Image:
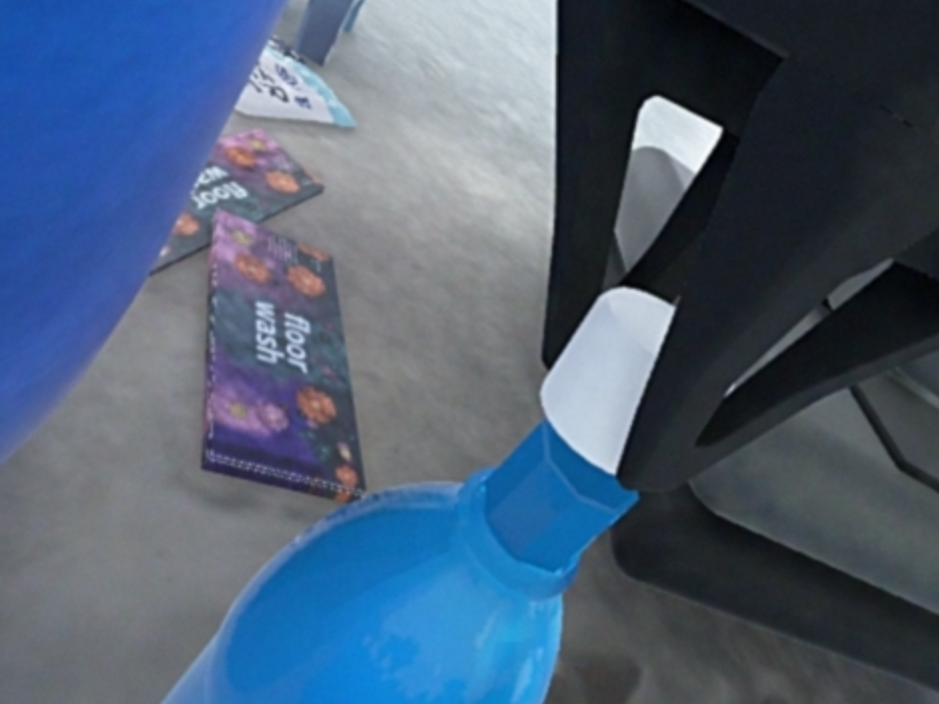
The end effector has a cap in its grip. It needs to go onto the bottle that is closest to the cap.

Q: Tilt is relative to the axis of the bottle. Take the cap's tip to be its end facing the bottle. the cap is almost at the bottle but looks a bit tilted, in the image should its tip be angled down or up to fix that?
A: its tip should be angled up.
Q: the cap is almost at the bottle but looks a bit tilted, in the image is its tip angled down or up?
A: its tip is angled down.
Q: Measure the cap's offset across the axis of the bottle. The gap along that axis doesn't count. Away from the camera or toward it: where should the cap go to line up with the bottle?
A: Toward it
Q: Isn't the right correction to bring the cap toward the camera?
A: Yes
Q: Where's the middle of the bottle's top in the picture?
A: [590, 460]
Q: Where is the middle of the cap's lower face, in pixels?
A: [607, 423]
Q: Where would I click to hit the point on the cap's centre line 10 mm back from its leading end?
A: [633, 387]
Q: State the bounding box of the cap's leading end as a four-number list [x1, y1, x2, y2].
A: [540, 372, 670, 482]
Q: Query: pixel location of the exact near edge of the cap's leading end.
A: [577, 452]
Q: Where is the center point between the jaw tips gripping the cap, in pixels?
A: [601, 424]
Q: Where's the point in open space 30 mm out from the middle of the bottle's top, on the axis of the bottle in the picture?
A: [689, 364]
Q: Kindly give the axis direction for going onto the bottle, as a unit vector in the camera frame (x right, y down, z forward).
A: [-0.61, 0.68, 0.41]
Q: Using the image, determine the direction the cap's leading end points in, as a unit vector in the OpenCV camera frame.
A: [-0.50, 0.78, 0.38]
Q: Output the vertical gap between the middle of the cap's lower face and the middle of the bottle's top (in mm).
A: 6.9
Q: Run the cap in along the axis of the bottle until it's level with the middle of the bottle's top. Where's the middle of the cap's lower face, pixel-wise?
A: [586, 444]
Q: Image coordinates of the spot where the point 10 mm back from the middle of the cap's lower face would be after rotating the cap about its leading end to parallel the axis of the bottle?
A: [638, 392]
